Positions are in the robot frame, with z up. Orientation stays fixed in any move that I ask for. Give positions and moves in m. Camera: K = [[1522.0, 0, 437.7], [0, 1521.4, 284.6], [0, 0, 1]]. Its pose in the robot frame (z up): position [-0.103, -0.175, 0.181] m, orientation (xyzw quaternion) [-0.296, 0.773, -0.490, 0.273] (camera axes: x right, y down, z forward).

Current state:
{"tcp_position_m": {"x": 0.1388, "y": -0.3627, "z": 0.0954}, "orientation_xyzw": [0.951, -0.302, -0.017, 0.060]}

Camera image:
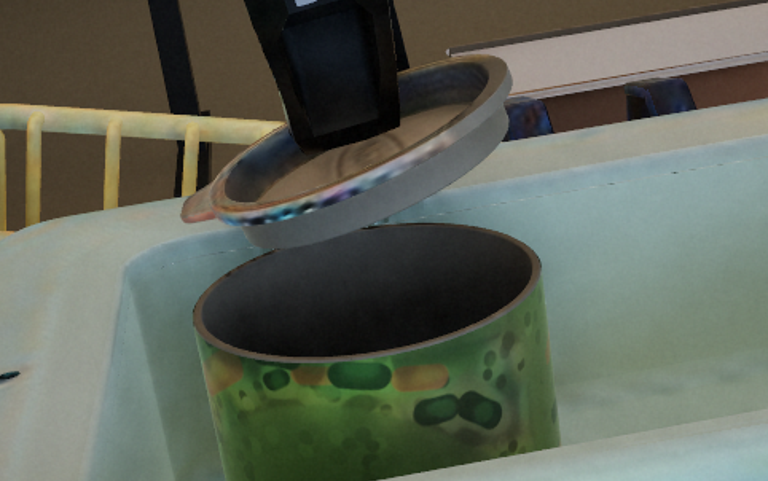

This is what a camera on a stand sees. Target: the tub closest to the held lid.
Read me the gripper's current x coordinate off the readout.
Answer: 0.1388 m

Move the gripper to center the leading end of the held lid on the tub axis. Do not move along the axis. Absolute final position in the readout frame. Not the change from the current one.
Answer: {"x": 0.1205, "y": -0.3431, "z": 0.0954}
